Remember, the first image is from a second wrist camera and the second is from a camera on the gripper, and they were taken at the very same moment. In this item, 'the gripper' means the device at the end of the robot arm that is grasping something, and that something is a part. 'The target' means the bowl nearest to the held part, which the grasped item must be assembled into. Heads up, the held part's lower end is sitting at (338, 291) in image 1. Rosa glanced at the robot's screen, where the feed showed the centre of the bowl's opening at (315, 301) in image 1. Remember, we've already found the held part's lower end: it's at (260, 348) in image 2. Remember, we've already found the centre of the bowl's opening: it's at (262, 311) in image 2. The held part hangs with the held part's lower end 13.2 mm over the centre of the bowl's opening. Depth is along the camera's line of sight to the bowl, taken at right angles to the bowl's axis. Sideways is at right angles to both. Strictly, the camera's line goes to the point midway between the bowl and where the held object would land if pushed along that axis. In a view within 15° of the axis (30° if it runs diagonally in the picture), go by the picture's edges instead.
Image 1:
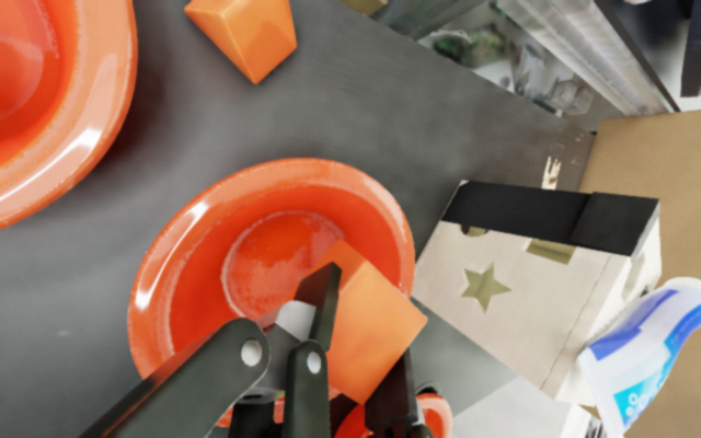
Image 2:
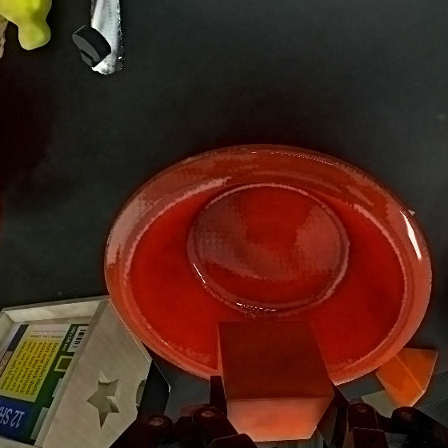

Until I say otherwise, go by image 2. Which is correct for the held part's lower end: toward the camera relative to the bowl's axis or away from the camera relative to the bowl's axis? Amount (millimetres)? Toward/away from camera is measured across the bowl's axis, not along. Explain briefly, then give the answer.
Image 2: leading end at (260, 348), bowl at (262, 311)
Image 1: leading end at (338, 291), bowl at (315, 301)
Let g be the gap along the axis, d the offset away from image 2's camera, and s the offset to the right in image 2
s ≈ 0.8 mm
In image 2 it looks 20.2 mm out along the axis: 0.74 g + 0.68 d = 20.2
In image 1 it looks 14.5 mm across the axis (right is positive): 0.95 d - 0.3 s = 14.5
Solving: g = 13.0 mm, d = 15.5 mm
=> away, 15.5 mm
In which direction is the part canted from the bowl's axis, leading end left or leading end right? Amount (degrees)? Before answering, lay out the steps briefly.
Leading end at (260, 348)
30 mm back along its center line: (265, 397)
If it were straight, that would be at (255, 397)
The difference has a component of 10.5 px right
At about 2.02 px/mm, that's 10.5 / 2.02 = 5.2 mm
Its tail end leans asin(5.2 / 30) = 10° that way, so its leading end points left
=> left, 10°
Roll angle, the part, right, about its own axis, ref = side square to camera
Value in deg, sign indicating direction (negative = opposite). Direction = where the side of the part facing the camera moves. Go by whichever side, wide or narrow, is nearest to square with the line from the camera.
10
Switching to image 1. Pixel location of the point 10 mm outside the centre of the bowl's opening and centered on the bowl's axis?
(320, 309)
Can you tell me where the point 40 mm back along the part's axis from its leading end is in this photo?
(367, 327)
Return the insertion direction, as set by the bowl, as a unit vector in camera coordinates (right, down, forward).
[-0.48, -0.22, 0.85]
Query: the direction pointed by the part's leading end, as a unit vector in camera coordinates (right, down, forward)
[-0.36, -0.12, 0.93]
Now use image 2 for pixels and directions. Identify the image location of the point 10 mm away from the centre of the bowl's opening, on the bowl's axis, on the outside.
(261, 325)
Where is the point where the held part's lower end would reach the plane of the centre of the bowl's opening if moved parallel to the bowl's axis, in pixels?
(262, 329)
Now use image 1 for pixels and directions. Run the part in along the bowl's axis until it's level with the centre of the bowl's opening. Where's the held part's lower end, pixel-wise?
(330, 281)
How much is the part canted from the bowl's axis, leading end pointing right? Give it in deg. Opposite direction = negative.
3
